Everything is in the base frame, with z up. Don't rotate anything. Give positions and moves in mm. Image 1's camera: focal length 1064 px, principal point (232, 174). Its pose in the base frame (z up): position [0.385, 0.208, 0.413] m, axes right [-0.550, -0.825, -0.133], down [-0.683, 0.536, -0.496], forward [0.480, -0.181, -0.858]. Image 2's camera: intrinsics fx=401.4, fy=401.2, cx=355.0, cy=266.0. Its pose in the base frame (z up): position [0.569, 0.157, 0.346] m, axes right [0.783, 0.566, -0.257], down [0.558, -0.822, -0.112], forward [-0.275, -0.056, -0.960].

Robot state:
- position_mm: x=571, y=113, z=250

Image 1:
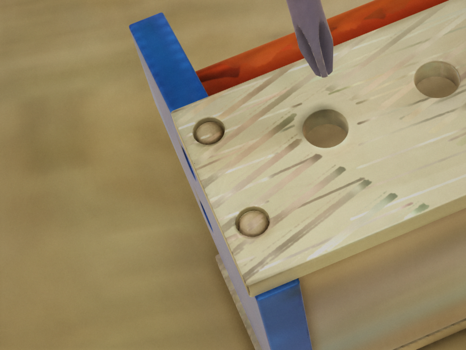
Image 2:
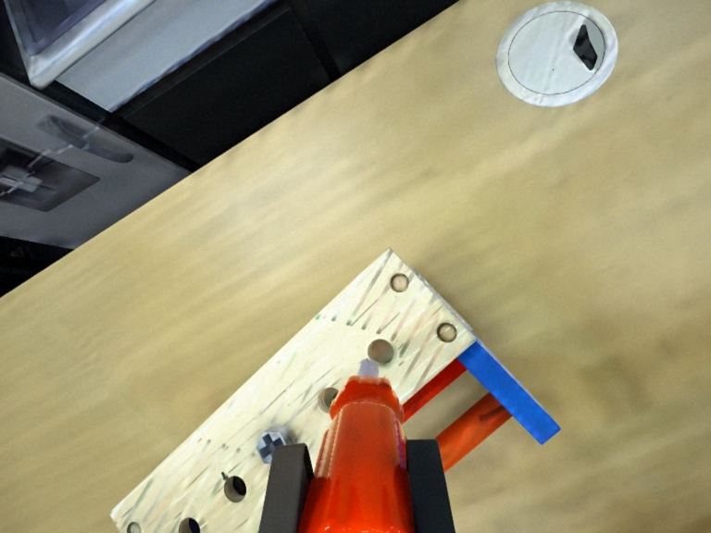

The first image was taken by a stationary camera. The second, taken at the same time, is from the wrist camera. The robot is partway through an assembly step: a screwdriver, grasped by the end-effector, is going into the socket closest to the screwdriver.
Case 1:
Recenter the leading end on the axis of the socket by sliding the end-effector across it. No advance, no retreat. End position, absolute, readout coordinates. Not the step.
x=570, y=115, z=250
